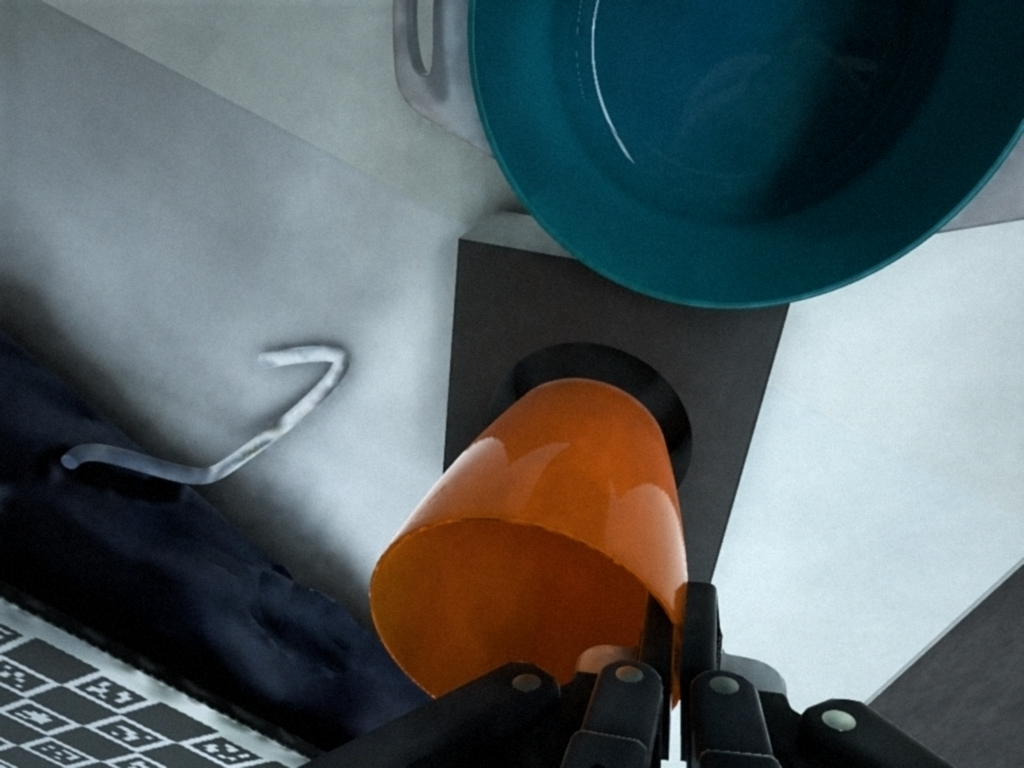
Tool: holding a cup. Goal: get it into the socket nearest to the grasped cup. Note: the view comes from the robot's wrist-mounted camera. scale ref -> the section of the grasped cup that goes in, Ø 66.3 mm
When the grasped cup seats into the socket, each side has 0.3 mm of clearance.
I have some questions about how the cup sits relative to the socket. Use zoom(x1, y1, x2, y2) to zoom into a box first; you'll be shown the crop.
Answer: zoom(380, 250, 800, 670)
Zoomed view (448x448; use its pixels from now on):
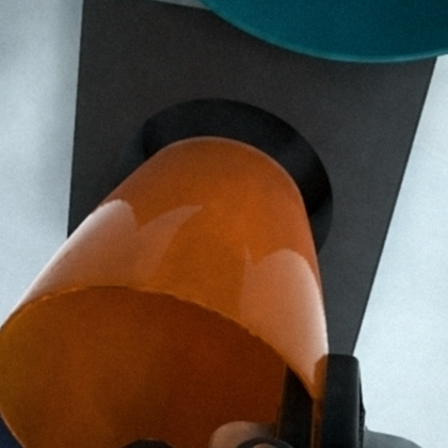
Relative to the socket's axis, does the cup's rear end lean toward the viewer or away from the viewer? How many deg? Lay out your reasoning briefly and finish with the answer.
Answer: Leading end at (218, 208)
50 mm back along its center line: (179, 326)
If it were straight, that would be at (181, 307)
The difference has a component of 19.3 px away from the viewer
At about 3.19 px/mm, that's 19.3 / 3.19 = 6.1 mm
Its rear end leans asin(6.1 / 50) = 7° that way, so its leading end points toward the viewer
Answer: 7° away
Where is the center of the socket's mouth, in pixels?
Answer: (219, 201)
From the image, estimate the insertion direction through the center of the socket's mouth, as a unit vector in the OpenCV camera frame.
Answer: [0.27, -0.42, 0.87]
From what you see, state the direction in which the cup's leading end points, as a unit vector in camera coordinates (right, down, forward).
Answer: [0.27, -0.52, 0.81]
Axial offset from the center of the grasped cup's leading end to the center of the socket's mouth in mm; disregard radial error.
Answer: 4.1 mm
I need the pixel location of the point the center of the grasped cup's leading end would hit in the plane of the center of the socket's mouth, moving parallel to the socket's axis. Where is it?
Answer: (221, 201)
